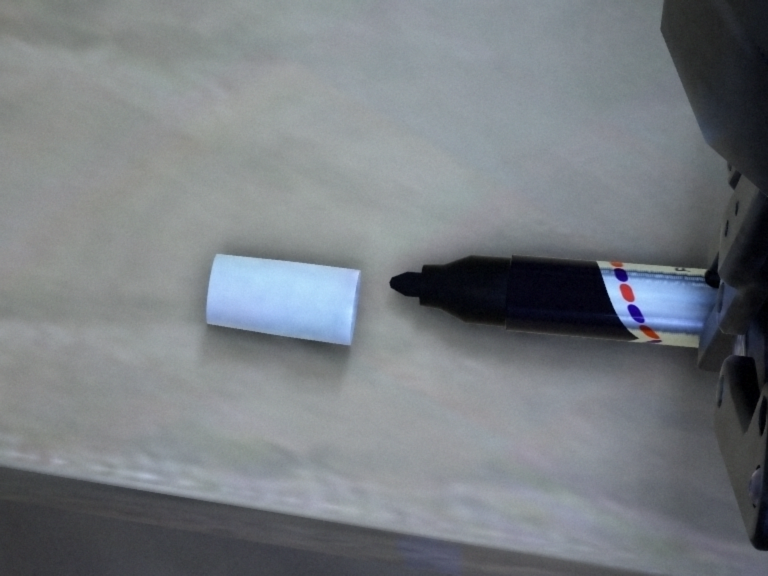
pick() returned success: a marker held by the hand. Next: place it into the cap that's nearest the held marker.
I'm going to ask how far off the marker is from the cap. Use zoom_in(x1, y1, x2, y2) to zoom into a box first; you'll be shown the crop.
zoom_in(300, 150, 570, 420)
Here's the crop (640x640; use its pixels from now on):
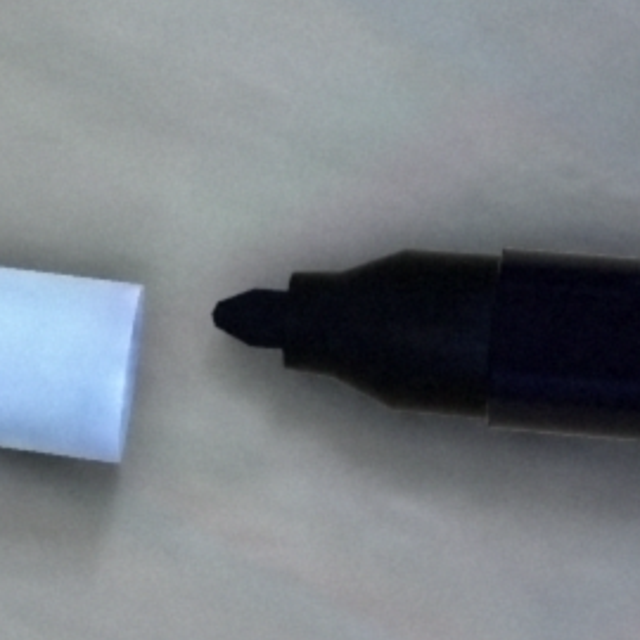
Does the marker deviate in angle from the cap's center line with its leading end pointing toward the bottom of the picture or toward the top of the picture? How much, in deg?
down, 3°
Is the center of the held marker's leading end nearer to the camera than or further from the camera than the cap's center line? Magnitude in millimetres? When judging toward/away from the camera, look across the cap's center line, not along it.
Unclear from this view: probably between 4.0 mm further and 18.0 mm further. I'd look again from closer, or from another side.
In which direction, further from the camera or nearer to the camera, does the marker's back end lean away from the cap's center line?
nearer
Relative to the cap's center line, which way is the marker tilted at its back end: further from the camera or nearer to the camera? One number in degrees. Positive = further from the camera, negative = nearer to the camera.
-5
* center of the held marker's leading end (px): (211, 313)
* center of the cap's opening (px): (130, 374)
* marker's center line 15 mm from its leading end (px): (395, 329)
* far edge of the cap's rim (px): (135, 374)
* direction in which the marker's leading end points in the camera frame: [-0.99, -0.08, 0.12]
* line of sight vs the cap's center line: 87°
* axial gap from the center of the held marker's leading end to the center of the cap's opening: 5.5 mm
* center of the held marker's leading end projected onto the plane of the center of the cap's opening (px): (144, 304)
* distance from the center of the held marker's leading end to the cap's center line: 8.5 mm
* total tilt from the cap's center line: 5°
